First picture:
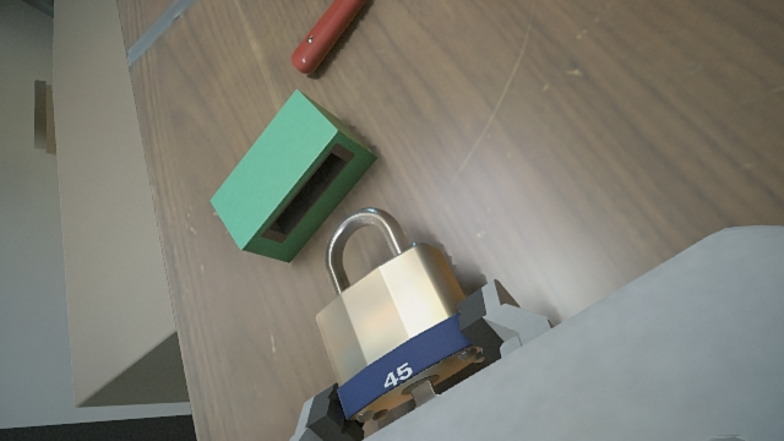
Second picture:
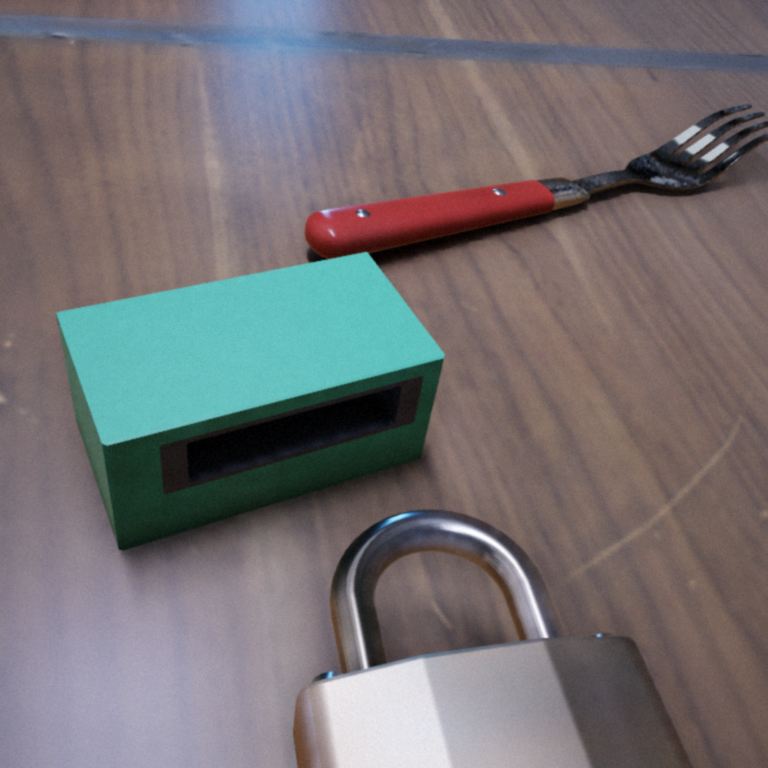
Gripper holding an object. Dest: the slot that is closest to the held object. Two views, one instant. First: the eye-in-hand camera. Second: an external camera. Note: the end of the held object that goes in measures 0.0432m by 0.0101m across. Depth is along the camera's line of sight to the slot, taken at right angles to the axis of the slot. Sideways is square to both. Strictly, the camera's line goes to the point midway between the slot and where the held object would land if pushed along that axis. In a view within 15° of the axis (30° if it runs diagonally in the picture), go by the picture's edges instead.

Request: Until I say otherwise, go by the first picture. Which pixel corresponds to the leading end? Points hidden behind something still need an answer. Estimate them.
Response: (348, 216)

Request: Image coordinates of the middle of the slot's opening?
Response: (308, 195)

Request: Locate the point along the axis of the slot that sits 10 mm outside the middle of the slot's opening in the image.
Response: (318, 208)

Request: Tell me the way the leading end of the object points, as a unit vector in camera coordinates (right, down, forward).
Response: [-0.38, -0.78, 0.50]

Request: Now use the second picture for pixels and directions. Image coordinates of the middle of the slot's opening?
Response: (298, 433)

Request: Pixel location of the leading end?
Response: (415, 514)

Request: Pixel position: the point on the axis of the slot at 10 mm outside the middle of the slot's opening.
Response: (318, 469)

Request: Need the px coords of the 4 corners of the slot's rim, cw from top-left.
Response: (186, 443), (401, 385), (394, 424), (188, 483)

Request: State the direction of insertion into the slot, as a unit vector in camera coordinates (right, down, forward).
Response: [-0.44, -0.66, 0.60]

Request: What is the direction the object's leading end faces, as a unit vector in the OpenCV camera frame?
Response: [-0.21, -0.69, 0.70]

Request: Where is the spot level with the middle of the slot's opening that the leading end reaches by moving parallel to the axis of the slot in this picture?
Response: (344, 400)

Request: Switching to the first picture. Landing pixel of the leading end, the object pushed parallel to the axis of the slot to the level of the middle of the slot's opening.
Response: (312, 174)

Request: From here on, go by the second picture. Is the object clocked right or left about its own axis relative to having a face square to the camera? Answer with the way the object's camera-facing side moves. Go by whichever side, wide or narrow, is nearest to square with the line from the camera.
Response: Right

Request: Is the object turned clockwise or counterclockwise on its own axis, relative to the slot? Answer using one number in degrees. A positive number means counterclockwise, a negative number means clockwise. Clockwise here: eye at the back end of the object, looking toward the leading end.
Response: 0

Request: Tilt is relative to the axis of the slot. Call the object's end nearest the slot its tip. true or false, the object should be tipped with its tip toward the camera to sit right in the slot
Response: true

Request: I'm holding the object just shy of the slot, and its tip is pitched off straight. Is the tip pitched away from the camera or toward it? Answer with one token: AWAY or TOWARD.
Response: AWAY

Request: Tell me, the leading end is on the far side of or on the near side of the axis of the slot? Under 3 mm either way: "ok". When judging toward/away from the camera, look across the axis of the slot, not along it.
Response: ok

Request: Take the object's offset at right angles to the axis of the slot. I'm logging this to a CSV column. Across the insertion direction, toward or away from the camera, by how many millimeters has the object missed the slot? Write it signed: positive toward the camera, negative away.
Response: 2

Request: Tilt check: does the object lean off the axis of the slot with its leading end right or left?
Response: Right

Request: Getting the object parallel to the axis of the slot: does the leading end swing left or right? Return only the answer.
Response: Left

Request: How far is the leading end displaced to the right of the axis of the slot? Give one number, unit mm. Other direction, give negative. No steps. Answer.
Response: 11

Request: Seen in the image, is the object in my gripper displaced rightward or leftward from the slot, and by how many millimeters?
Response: Rightward, 11 mm
